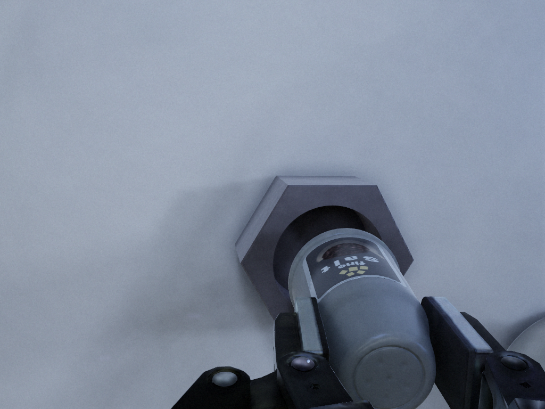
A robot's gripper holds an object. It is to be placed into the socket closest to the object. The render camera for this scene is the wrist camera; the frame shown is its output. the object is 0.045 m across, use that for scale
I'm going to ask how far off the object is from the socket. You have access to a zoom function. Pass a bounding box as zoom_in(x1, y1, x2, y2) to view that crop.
zoom_in(180, 109, 480, 409)
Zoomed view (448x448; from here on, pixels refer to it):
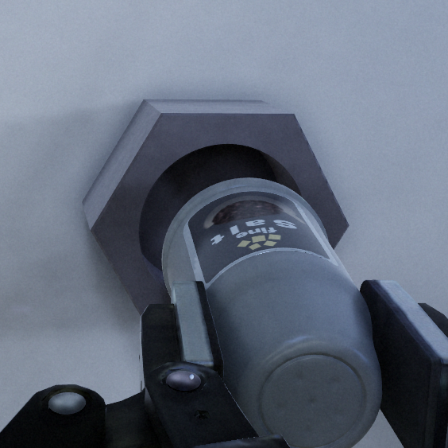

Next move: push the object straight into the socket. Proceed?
Not yet. Swing the object's rear end 6° right and 3° up in the image, pivoting on its leading end. Shift the object 2.1 mm left and 3.7 mm up in the image. Then push it straight in.
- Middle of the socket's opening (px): [223, 228]
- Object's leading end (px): [243, 255]
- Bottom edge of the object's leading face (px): [240, 331]
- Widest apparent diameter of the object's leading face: 165 px
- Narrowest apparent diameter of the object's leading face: 152 px
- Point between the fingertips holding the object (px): [277, 319]
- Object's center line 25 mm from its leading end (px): [261, 294]
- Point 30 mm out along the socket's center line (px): [254, 263]
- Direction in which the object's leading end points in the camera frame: [-0.04, -0.23, 0.97]
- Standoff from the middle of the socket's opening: 13.5 mm
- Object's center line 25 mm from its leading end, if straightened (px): [272, 289]
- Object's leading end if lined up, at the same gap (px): [236, 242]
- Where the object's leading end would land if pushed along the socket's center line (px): [230, 240]
